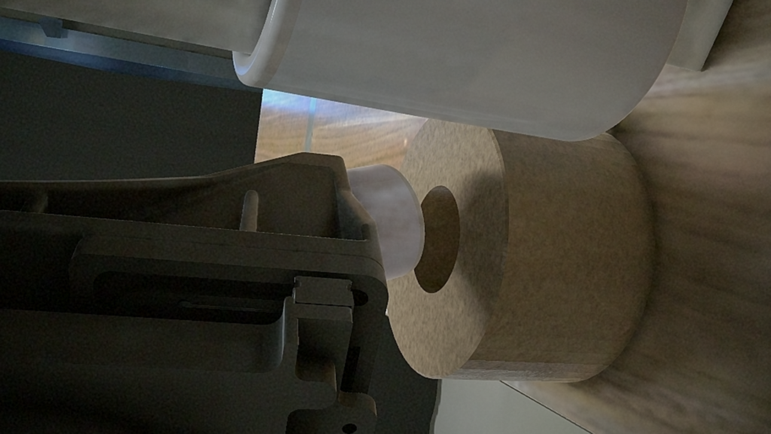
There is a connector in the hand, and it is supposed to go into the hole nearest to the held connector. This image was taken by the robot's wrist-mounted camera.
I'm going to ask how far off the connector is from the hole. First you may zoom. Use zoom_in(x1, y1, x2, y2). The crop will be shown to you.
zoom_in(320, 100, 600, 380)
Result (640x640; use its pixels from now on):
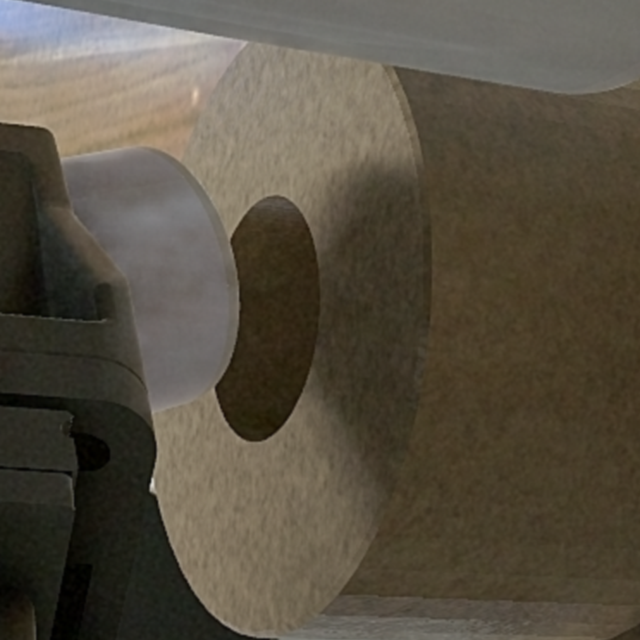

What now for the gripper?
Swing the connector's tail end 16° toward the top of the picture and 14° further from the camera, pivoting on its leading end. Move the connector 4.4 mm toward the bottom of the picture and 15.3 mm further from the camera. Then push it straight in.

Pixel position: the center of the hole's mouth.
[261, 318]

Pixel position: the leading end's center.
[160, 274]

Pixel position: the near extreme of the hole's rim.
[318, 325]

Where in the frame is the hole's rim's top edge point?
[274, 195]

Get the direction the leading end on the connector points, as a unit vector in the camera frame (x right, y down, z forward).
[0.81, -0.18, 0.56]

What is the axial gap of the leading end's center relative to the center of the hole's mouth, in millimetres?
22.3 mm

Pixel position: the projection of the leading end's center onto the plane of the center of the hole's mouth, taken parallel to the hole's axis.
[314, 292]

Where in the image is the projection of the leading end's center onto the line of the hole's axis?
[115, 302]

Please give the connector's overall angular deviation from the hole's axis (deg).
21°
